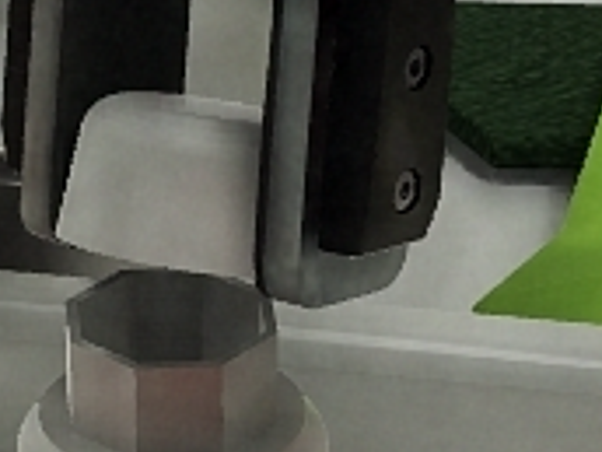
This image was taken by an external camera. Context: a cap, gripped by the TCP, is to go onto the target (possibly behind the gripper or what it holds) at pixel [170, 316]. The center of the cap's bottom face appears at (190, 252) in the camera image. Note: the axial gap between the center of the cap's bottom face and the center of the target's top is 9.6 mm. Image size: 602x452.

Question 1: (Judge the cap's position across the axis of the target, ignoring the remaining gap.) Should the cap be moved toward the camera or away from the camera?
away from the camera

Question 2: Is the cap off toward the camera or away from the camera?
toward the camera

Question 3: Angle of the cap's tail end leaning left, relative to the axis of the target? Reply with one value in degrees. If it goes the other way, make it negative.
-9

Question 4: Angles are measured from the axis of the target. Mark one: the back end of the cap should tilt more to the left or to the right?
left

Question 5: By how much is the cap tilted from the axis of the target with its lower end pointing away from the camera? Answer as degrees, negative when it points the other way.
-20

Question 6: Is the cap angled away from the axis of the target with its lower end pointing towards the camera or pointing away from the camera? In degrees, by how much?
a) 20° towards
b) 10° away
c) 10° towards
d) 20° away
a
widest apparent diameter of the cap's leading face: 273 px
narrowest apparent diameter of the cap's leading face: 36 px
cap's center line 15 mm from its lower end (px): (208, 127)
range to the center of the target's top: 57.7 cm
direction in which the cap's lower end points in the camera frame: [-0.14, 0.98, 0.10]
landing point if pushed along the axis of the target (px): (191, 324)
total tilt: 22°
